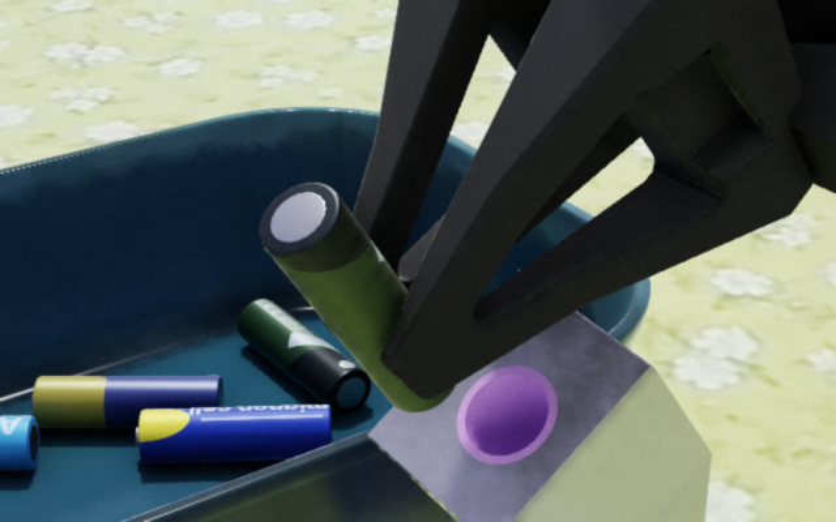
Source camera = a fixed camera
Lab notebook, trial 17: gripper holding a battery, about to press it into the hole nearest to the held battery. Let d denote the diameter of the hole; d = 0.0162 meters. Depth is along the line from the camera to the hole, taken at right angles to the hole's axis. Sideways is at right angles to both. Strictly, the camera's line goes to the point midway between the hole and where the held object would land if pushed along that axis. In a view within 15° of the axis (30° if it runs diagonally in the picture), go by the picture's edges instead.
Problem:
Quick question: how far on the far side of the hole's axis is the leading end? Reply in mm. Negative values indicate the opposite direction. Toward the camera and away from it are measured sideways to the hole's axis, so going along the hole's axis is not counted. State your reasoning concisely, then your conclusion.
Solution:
Leading end at [426, 383], hole at [506, 414]
Gap along the axis ≈ 16.0 mm
Pushed straight in, it lands at [462, 422]
Its miss has a component of 23.7 px further from the camera
Scale that way ≈ 4.56 px/mm
Offset = 23.7 / 4.56 = 5.2 mm
=> 5.2

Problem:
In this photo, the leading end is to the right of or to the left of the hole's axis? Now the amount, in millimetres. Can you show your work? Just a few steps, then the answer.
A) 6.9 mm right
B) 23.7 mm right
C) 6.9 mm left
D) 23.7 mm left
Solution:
Leading end at [426, 383], hole at [506, 414]
Gap along the axis ≈ 16.0 mm
Pushed straight in, it lands at [462, 422]
Its miss has a component of 37.8 px to the left
Scale that way ≈ 5.5 px/mm
Offset = 37.8 / 5.5 = 6.9 mm
=> C

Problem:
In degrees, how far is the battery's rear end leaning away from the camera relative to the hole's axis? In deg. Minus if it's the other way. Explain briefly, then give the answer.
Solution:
If it were straight, the battery would be seen about 37° from end-on
It's seen about 39° from end-on
Its rear end leans 39 - 37 = 2° further from the camera, so its leading end points nearer to the camera
=> 2

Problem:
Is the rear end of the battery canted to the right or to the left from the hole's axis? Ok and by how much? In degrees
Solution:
3° right
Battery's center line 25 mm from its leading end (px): [367, 307]
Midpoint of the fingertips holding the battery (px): [372, 361]
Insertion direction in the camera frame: [0.41, 0.50, 0.76]
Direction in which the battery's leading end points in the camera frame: [0.39, 0.56, 0.73]
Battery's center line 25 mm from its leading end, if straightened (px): [364, 316]
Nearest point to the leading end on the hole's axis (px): [472, 375]
